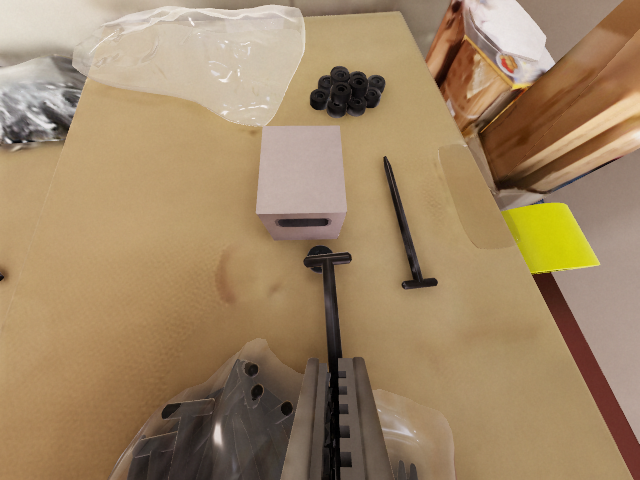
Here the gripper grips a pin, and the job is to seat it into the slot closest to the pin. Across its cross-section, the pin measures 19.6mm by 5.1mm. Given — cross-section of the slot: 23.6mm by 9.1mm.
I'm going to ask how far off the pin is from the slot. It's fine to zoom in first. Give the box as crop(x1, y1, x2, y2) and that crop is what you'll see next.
crop(170, 110, 500, 440)
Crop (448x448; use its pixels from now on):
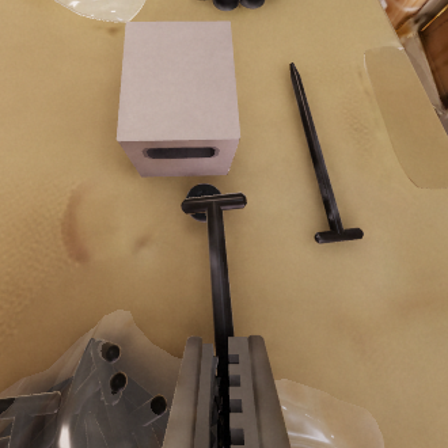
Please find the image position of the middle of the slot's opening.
(181, 153)
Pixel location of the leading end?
(213, 196)
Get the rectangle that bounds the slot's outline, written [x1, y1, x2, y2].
[144, 147, 215, 158]
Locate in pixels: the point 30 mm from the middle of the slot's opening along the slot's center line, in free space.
(181, 241)
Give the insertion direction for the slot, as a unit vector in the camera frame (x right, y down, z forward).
[-0.03, -0.95, 0.31]
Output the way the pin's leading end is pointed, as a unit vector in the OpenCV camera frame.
[-0.06, -0.92, 0.40]
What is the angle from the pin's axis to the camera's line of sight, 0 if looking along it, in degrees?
71
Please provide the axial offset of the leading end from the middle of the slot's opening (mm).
17
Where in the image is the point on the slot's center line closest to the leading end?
(181, 202)
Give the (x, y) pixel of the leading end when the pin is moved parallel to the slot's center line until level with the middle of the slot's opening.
(210, 144)
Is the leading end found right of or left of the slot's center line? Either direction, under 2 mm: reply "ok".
right
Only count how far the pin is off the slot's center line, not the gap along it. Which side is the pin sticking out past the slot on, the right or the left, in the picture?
right
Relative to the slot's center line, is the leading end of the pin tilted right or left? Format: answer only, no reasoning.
left
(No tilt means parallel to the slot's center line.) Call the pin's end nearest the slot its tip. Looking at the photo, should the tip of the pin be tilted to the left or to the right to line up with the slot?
To the right.
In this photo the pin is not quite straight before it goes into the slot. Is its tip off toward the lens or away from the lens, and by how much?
Away from the lens, 5°
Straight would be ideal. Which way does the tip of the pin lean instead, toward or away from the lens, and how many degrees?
Away from the lens, 5°
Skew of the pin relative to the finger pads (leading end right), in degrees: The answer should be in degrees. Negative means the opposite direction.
-2
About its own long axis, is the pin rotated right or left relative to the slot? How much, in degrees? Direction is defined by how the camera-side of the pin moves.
10 deg left
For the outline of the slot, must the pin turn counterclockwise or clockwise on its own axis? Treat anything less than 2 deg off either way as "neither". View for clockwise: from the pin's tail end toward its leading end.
clockwise
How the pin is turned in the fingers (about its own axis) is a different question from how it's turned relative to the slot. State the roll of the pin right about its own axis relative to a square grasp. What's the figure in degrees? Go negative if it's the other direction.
-3
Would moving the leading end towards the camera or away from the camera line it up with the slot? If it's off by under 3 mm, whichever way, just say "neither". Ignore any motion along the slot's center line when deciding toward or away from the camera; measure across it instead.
away
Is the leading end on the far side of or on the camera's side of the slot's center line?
camera's side
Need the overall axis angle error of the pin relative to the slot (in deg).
5
